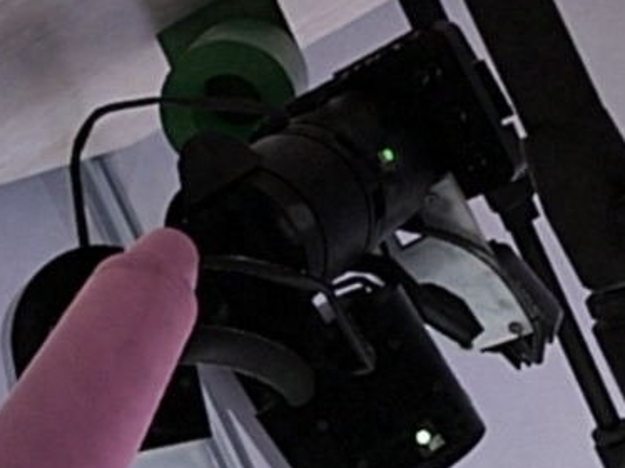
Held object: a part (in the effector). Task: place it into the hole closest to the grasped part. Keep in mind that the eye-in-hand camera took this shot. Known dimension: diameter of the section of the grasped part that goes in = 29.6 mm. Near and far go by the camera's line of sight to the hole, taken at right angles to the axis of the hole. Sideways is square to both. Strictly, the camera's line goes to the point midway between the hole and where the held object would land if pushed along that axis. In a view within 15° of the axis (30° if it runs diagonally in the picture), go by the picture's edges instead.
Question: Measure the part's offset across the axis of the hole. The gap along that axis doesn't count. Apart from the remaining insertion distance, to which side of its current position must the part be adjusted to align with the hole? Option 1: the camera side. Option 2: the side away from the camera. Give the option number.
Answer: 2

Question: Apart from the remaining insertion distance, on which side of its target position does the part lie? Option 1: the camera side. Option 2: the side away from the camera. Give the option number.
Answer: 1

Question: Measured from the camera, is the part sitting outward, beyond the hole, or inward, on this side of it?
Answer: Inward

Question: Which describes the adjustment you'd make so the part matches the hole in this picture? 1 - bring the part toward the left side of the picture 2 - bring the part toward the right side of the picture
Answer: 1

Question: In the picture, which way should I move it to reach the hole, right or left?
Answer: left

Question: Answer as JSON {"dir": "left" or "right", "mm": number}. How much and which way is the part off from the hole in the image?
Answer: {"dir": "right", "mm": 8.2}

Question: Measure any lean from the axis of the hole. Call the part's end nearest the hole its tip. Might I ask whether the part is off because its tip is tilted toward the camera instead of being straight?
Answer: Yes

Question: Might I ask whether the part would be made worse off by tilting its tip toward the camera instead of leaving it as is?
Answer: Yes
